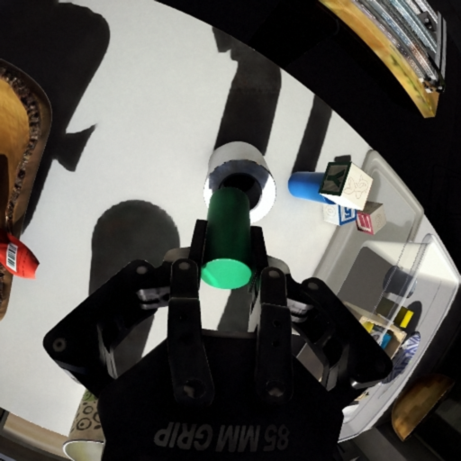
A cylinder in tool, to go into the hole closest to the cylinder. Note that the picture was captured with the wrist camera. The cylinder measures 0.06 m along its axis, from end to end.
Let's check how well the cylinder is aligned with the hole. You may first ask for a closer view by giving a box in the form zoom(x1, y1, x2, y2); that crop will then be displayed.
zoom(130, 140, 310, 320)
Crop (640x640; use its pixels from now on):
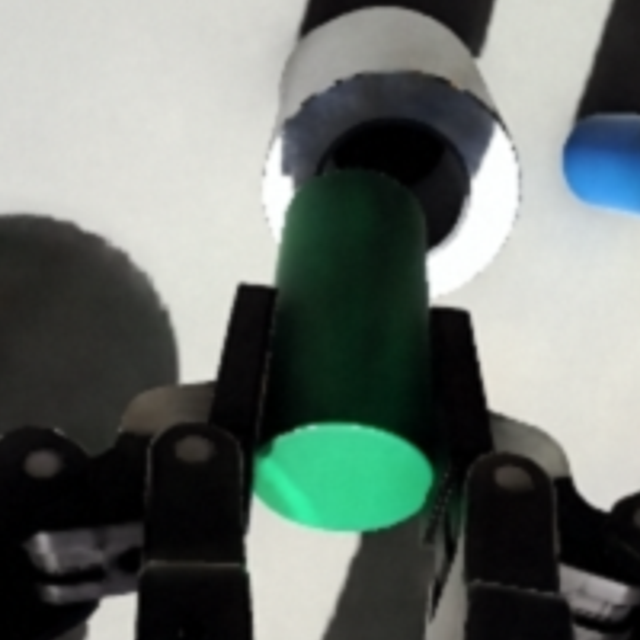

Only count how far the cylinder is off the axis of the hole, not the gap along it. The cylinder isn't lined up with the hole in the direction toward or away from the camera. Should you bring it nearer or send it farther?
Nearer

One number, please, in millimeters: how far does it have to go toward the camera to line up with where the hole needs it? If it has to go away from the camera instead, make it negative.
+4.3 mm

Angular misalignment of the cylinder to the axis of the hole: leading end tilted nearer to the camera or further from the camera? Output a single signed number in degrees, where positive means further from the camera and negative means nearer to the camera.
-11

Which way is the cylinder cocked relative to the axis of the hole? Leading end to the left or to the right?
right

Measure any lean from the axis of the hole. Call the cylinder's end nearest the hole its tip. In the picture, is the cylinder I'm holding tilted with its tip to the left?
No

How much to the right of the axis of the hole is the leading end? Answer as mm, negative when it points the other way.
-7.9

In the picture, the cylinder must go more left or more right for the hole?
More right
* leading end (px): (354, 228)
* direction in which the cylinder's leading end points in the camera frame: [0.03, -0.70, 0.71]
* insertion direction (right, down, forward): [0.00, -0.55, 0.84]
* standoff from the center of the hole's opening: 5.7 mm
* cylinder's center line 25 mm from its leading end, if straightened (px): (354, 293)
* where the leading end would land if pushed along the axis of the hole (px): (354, 215)
